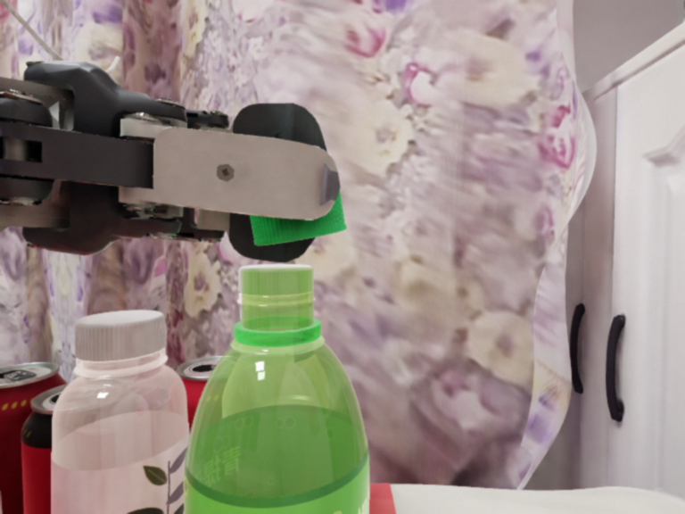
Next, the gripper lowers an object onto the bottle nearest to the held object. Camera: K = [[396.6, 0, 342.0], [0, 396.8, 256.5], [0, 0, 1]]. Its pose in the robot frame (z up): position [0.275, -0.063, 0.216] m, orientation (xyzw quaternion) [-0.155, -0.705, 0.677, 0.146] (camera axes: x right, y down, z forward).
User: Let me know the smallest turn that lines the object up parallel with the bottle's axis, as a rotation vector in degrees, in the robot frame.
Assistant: [0, -10, 0]
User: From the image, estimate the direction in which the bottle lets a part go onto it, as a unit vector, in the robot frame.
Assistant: [0.00, 0.00, -1.00]
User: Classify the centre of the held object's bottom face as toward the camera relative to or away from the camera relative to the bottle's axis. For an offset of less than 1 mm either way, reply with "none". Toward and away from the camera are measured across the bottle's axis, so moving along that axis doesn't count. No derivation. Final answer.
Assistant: Toward
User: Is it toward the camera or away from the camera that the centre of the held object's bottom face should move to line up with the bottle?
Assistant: Away
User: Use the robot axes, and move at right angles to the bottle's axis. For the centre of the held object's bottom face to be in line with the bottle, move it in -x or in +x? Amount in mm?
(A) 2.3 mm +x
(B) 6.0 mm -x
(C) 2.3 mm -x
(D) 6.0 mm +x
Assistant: D
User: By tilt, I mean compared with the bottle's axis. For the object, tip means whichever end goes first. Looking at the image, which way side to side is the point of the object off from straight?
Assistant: Right
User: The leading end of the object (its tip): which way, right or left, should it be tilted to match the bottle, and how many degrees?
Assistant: Left, 10°
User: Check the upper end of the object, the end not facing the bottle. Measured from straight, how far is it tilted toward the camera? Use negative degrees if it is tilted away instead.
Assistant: 3°
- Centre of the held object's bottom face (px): [301, 237]
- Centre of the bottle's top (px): [278, 323]
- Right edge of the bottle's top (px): [321, 321]
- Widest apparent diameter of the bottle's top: 88 px
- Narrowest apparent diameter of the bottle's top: 18 px
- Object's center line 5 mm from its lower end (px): [298, 222]
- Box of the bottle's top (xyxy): [234, 315, 321, 333]
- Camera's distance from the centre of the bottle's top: 14.5 cm
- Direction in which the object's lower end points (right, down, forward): [0.17, 0.98, 0.12]
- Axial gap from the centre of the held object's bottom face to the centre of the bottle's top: 30.4 mm
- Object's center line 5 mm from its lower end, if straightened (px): [301, 222]
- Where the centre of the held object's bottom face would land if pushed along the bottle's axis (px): [302, 326]
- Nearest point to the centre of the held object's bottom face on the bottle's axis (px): [277, 237]
